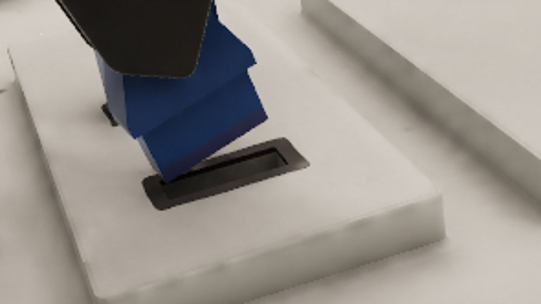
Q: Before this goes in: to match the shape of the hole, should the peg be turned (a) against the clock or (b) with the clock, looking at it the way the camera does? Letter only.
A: b
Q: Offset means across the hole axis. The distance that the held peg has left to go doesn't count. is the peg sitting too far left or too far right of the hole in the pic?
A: too far left
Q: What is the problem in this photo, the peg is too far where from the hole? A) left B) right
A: A
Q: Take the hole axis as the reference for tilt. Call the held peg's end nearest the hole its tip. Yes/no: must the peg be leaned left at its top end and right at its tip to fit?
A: no
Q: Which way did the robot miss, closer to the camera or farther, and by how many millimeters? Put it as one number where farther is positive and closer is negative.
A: +2.7 mm
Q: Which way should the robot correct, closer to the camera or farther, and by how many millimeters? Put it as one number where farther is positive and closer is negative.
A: -2.7 mm
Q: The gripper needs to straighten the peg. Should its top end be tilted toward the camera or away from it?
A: away
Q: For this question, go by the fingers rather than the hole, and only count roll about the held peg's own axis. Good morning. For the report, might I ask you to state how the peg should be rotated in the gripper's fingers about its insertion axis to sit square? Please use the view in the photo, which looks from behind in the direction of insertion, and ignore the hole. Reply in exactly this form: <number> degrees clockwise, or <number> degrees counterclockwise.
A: 3.2 degrees clockwise
